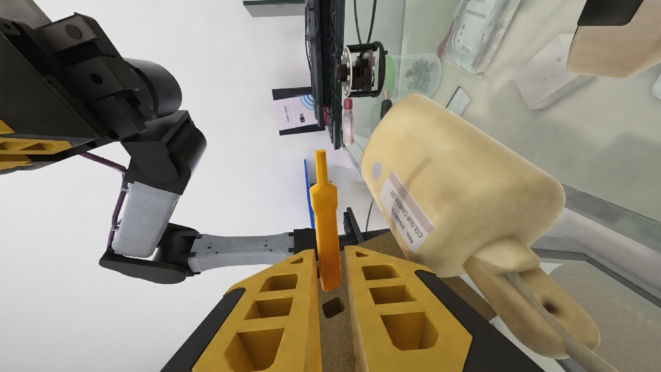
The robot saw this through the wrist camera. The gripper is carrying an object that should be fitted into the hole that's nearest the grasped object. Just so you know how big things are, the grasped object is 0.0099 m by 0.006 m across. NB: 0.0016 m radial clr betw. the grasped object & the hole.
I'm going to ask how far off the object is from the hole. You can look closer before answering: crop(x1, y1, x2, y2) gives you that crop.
crop(240, 200, 410, 370)
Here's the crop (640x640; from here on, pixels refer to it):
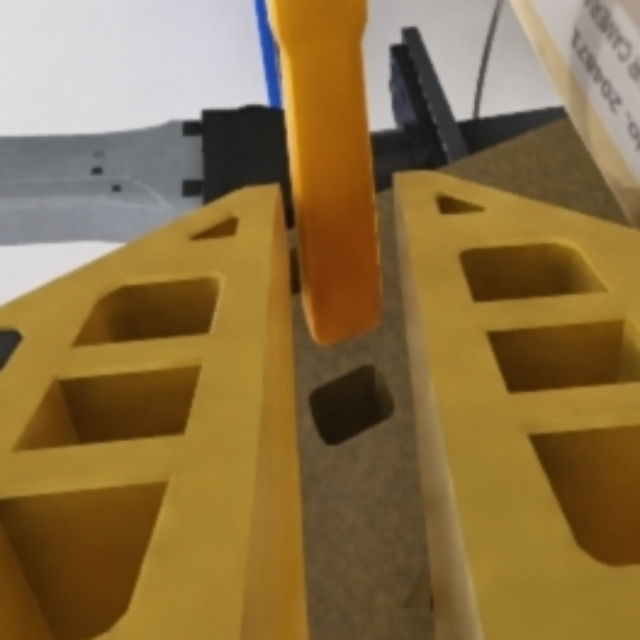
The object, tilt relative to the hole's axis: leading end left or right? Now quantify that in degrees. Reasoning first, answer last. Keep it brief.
Leading end at (344, 320)
30 mm back along its center line: (329, 152)
If it were straight, that would be at (330, 163)
The difference has a component of 0.2 px left
At about 9.19 px/mm, that's 0.2 / 9.19 = 0.0 mm
Its back end leans asin(0.0 / 30) = 0° that way
Answer: 0 degrees
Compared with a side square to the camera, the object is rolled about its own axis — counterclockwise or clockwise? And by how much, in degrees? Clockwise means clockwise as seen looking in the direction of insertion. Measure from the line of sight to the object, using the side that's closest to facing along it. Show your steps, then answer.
Across its leading end, its midline runs from (309, 331) to (378, 309)
Square to the camera, that would run from (308, 324) to (379, 316)
So it's rolled about 13° counterclockwise
Answer: Counterclockwise, 13 degrees
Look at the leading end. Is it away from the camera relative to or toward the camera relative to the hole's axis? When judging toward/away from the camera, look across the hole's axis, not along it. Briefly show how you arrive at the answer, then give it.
Leading end at (344, 320), hole at (351, 403)
Gap along the axis ≈ 34.5 mm
Pushed straight in, it lands at (355, 446)
Its miss has a component of 43.3 px toward the camera
Scale that way ≈ 6.8 px/mm
Offset = 43.3 / 6.8 = 6.4 mm
Answer: Toward
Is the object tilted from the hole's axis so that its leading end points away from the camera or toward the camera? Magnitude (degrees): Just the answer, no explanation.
Toward, 3 degrees
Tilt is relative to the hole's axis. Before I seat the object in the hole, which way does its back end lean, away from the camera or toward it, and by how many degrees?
Away from the camera, by 3 degrees.
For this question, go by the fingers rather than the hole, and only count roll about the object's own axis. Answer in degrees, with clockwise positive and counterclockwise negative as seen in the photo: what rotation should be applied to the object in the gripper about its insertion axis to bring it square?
+14°
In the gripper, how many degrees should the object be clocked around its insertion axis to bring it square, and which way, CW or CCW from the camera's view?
14° CW
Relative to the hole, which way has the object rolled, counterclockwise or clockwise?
Clockwise
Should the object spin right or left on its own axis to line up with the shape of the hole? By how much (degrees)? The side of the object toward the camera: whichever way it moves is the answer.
Right, 7 degrees
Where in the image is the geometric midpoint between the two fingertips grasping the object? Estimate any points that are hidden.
(339, 203)
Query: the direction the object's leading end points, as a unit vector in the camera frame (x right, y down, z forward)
[0.06, 0.86, 0.50]
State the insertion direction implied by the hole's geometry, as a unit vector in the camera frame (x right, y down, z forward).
[0.05, 0.84, 0.55]
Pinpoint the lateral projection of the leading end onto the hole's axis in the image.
(340, 276)
